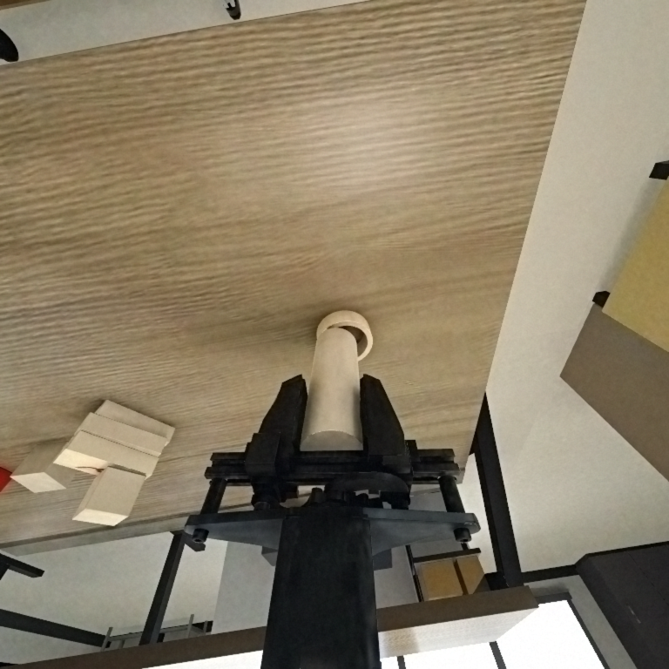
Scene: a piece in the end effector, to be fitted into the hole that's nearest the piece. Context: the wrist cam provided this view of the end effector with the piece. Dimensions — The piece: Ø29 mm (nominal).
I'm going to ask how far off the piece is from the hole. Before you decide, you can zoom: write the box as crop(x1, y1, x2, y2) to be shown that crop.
crop(220, 300, 430, 510)
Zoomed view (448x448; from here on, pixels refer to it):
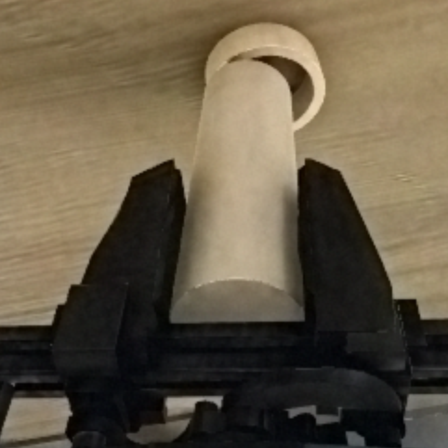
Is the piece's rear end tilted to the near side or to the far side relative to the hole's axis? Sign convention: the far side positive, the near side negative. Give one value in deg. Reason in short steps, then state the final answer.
If it were straight, the piece would be seen about 39° from end-on
It's seen about 32° from end-on
Its rear end leans 39 - 32 = 7° to the near side, so its leading end points to the far side
=> -7
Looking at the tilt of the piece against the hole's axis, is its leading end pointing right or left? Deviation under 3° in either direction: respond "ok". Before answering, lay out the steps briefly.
Leading end at (247,97)
50 mm back along its center line: (243,197)
If it were straight, that would be at (264,212)
The difference has a component of 18.1 px left
At about 3.76 px/mm, that's 18.1 / 3.76 = 4.8 mm
Its rear end leans asin(4.8 / 50) = 6° that way, so its leading end points right
=> Right
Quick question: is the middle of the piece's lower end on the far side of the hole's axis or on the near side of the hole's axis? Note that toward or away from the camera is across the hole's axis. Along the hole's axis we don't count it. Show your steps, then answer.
Leading end at (247,97), hole at (266,95)
Gap along the axis ≈ 3.0 mm
Pushed straight in, it lands at (246,92)
Its miss has a component of 6.6 px to the near side
Scale that way ≈ 2.3 px/mm
Offset = 6.6 / 2.3 = 2.9 mm
=> Near side
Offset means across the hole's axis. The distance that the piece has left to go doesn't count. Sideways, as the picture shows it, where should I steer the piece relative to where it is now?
Further right
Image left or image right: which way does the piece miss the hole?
Image left
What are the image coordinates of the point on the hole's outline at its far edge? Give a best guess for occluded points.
(272,130)
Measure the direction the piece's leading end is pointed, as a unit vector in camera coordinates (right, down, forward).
[0.03, -0.49, 0.87]
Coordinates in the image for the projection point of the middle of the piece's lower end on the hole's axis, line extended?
(267,101)
